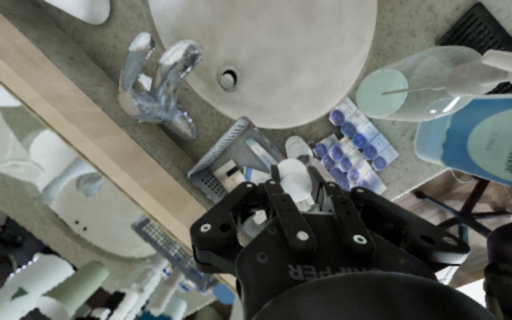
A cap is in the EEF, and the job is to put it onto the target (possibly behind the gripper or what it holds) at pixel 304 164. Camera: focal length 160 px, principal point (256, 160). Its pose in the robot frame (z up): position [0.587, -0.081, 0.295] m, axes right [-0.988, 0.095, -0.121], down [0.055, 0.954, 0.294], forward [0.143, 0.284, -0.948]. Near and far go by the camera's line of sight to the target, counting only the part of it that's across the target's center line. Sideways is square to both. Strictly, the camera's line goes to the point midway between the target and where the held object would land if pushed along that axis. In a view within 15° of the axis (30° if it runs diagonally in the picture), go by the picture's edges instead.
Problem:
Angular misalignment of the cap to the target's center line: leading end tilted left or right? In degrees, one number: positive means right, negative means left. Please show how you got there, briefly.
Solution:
Leading end at (290, 172)
30 mm back along its center line: (294, 185)
If it were straight, that would be at (292, 183)
The difference has a component of 0.8 px right
At about 1.06 px/mm, that's 0.8 / 1.06 = 0.8 mm
Its rear end leans asin(0.8 / 30) = 2° that way, so its leading end points left
So: -2

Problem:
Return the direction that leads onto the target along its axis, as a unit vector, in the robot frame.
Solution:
[0.00, 0.00, -1.00]

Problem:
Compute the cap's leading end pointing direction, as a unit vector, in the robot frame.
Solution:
[0.05, -0.07, -1.00]

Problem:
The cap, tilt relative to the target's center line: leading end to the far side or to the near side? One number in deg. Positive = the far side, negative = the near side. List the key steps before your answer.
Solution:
Leading end at (290, 172)
30 mm back along its center line: (294, 185)
If it were straight, that would be at (292, 183)
The difference has a component of 2.3 px to the far side
At about 0.96 px/mm, that's 2.3 / 0.96 = 2.4 mm
Its rear end leans asin(2.4 / 30) = 5° that way, so its leading end points to the near side
So: -5

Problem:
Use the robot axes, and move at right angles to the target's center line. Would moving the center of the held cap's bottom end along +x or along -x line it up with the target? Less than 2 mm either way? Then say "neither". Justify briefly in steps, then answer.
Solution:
Move right ≈ 18.1 mm, along [-0.96, -0.30, 0.00]
Move to the far side ≈ 4.3 mm, along [-0.30, 0.96, 0.00]
x: 18.1 × -0.96 + 4.3 × -0.3 = -18.7 mm
So: -x

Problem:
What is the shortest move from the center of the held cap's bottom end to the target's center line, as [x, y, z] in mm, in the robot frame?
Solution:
[-18.5, -1.3, 0.0]

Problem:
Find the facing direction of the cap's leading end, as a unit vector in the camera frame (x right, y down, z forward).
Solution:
[0.07, -0.36, 0.93]

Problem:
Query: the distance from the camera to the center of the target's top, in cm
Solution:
20.6 cm

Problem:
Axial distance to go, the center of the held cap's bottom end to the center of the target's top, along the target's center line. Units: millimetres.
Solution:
Unclear from this far: about 10 to 31 mm. A closer look would help.

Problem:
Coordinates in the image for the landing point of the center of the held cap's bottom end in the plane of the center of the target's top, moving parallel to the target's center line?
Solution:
(288, 166)

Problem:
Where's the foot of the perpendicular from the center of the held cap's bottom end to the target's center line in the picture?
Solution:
(307, 170)
